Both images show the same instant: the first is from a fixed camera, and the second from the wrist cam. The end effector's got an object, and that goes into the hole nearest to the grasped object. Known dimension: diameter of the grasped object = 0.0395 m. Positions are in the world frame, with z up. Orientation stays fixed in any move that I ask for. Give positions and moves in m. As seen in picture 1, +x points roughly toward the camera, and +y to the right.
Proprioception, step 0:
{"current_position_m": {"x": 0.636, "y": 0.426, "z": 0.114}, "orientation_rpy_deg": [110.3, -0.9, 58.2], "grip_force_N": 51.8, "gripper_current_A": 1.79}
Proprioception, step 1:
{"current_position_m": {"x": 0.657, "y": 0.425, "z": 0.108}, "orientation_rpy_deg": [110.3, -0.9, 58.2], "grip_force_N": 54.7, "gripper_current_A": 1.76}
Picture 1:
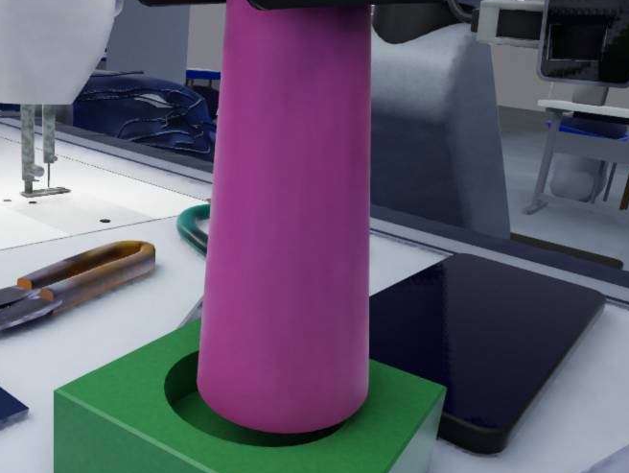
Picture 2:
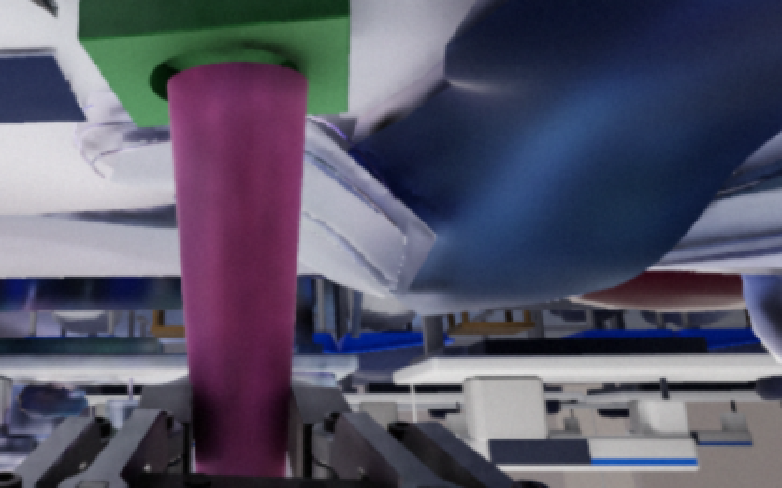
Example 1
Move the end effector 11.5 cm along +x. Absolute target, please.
{"x": 0.772, "y": 0.425, "z": 0.108}
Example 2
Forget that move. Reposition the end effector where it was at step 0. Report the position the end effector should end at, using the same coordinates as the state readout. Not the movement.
{"x": 0.636, "y": 0.426, "z": 0.114}
